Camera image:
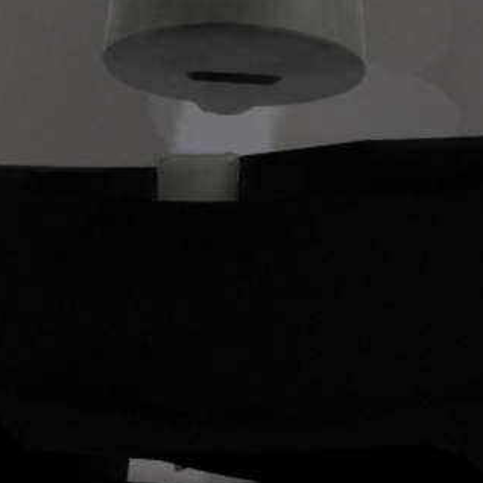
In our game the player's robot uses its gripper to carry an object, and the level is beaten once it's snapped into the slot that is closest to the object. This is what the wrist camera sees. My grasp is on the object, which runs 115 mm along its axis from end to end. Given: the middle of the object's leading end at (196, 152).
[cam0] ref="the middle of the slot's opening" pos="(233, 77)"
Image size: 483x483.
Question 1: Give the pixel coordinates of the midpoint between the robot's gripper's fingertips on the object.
(198, 186)
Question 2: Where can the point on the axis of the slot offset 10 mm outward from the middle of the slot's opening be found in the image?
(231, 114)
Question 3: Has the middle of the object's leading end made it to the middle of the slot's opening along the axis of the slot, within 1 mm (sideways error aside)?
No
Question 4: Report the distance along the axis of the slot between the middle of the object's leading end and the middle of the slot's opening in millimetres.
20.4 mm
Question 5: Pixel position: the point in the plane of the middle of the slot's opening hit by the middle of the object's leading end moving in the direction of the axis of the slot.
(201, 76)
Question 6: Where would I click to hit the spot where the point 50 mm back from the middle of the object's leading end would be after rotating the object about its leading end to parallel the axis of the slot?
(185, 340)
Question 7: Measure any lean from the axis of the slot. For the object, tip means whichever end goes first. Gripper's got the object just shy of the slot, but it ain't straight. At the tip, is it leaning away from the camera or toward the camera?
Toward
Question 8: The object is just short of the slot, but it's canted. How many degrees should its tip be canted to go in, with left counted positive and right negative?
-3°
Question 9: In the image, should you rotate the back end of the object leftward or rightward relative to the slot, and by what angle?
Leftward, 3°
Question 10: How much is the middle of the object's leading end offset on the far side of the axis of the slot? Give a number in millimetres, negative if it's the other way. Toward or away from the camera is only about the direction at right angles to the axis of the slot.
-0.1
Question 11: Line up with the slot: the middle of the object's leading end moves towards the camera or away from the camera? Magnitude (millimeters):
Away, 0.1 mm
